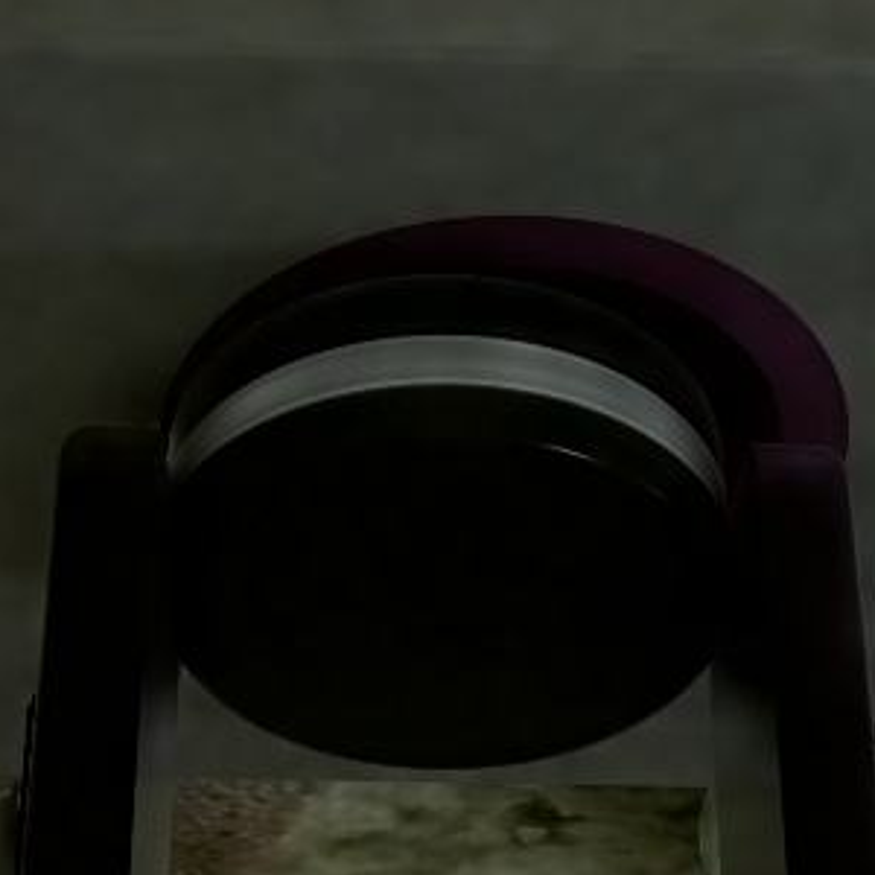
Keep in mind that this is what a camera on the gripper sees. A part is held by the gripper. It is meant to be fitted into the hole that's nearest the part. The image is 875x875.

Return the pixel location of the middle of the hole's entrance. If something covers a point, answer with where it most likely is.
(503, 462)

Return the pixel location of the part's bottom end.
(445, 464)

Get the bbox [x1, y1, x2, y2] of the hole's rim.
[223, 266, 783, 623]

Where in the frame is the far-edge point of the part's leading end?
(450, 625)

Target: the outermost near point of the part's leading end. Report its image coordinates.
(438, 269)

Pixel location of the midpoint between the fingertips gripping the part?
(448, 500)

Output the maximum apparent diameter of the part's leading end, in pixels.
551 px

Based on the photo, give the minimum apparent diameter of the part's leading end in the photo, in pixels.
354 px

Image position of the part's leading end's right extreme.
(720, 461)

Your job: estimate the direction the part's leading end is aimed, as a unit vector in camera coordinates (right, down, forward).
[0.00, -0.77, 0.64]

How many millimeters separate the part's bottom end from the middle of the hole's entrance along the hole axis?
2 mm

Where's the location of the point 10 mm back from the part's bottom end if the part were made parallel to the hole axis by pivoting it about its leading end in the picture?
(446, 574)

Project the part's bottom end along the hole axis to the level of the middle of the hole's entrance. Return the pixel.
(445, 438)

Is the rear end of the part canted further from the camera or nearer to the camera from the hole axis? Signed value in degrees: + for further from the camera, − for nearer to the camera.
-0.5

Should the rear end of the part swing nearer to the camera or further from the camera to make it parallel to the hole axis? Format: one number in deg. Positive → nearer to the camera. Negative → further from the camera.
-0.5

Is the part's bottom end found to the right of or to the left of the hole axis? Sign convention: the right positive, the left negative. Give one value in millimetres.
-4

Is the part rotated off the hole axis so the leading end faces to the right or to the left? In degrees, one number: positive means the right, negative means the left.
0.6

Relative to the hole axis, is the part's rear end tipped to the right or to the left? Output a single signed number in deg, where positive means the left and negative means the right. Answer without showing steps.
0.6

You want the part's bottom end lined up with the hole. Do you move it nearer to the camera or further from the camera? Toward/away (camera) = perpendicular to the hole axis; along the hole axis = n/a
further
